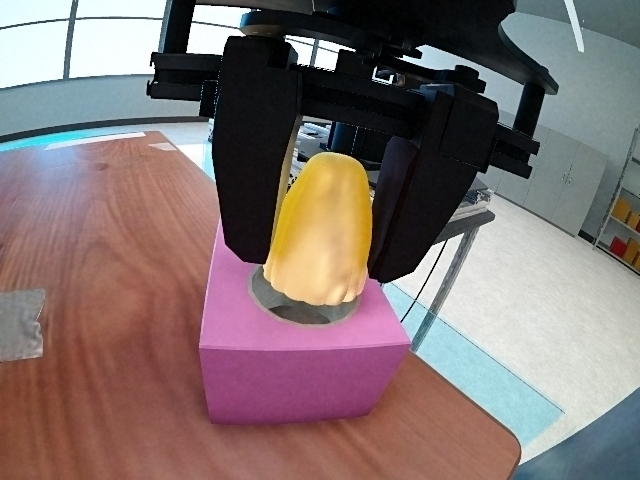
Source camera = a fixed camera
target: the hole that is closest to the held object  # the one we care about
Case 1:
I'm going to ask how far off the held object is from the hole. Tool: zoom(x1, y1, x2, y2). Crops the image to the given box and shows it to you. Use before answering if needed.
zoom(200, 130, 450, 380)
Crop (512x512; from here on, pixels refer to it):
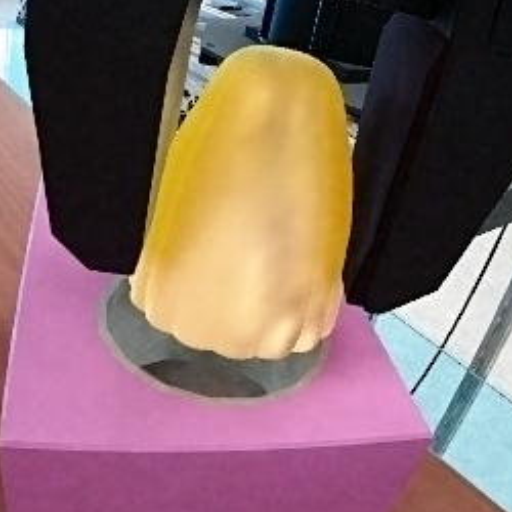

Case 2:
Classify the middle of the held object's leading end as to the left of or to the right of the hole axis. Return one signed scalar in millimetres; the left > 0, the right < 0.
-1.8

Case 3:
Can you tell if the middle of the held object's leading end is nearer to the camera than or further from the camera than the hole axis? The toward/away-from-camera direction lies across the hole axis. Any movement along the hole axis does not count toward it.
further

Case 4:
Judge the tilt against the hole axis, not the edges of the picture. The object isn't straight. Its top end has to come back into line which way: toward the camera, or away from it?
toward

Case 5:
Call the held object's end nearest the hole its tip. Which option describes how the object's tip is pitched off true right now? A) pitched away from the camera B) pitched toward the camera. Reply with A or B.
B

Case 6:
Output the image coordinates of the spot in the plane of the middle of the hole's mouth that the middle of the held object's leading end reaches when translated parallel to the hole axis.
[230, 313]

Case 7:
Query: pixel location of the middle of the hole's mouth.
[216, 319]

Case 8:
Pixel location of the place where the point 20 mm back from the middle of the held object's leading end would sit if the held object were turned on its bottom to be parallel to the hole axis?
[260, 178]

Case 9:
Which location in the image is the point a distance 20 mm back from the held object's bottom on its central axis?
[261, 174]

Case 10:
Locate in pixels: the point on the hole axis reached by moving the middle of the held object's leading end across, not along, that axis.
[219, 306]

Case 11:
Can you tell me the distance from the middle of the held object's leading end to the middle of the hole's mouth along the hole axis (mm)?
2.5

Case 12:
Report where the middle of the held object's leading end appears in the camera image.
[233, 300]

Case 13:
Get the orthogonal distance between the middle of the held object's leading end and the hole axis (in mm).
2.9
